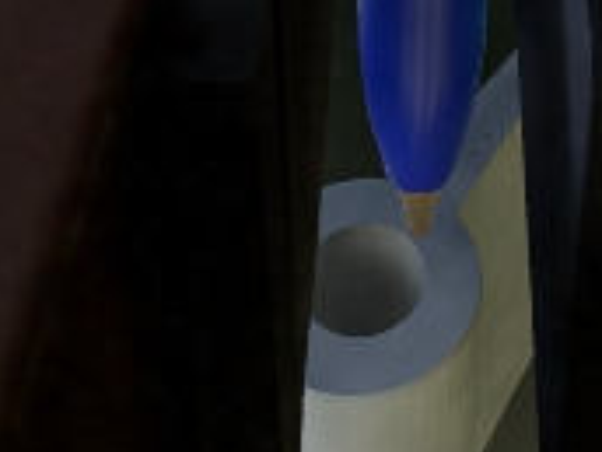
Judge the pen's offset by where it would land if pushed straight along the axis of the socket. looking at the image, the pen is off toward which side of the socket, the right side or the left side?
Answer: the right side
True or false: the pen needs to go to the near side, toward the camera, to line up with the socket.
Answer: True
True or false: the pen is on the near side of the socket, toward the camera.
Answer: False
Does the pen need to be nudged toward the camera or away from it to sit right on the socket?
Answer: Toward it
